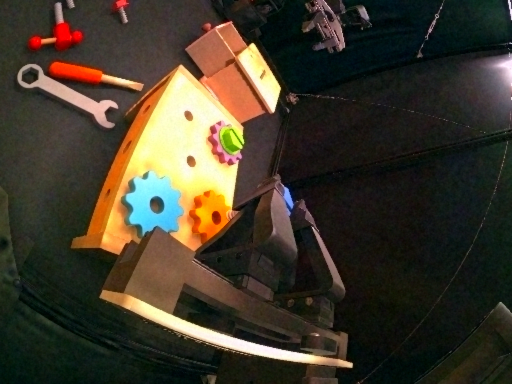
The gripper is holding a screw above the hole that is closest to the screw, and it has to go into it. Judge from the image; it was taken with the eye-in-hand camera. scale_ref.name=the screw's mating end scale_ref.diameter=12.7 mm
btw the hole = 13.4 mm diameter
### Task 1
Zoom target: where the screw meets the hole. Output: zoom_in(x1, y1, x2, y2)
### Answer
zoom_in(180, 160, 280, 260)
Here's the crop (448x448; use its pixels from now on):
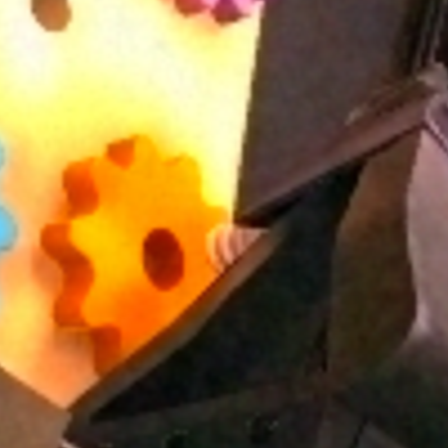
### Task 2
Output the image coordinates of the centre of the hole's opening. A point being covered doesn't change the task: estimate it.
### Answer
(163, 259)
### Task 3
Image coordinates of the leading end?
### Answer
(222, 249)
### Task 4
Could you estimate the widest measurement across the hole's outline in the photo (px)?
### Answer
64 px
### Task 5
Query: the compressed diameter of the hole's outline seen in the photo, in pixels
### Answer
42 px
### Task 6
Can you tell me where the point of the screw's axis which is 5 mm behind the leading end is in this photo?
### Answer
(239, 244)
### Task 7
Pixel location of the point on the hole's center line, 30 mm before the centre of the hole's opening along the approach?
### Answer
(277, 238)
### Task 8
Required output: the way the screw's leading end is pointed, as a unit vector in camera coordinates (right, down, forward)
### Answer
[-0.74, 0.27, 0.61]
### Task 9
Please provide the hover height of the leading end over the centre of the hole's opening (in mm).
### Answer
16 mm
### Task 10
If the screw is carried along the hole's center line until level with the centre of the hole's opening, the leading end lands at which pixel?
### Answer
(163, 260)
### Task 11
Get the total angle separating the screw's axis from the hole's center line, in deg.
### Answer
9.1 deg
